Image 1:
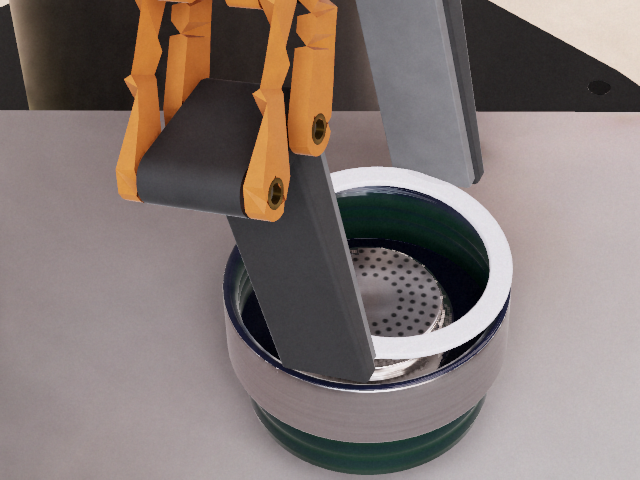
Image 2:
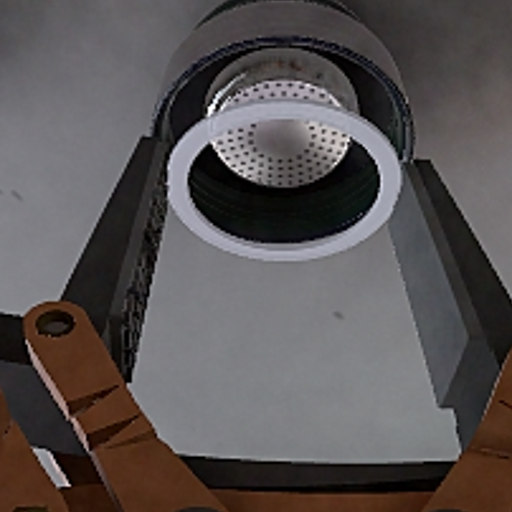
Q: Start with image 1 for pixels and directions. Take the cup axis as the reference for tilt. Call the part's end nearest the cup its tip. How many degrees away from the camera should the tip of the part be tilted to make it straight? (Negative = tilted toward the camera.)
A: -2.7°

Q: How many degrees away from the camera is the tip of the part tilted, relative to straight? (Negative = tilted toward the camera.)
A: 2.7°

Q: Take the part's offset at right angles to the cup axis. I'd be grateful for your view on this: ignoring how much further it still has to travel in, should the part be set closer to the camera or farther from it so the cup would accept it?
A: farther

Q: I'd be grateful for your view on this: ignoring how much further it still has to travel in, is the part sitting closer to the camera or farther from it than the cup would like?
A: closer

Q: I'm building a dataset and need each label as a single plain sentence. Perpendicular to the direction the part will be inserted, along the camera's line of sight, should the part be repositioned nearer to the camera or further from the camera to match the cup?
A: It should be repositioned further from the camera.

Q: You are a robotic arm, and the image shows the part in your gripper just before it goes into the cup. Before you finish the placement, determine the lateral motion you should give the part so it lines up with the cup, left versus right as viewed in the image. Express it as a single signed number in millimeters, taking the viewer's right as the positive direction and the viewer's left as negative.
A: -5 mm

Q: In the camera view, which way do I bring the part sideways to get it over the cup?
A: To the left

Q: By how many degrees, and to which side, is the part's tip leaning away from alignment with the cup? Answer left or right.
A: 4.7 degrees, left

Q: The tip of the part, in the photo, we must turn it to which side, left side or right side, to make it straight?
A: right
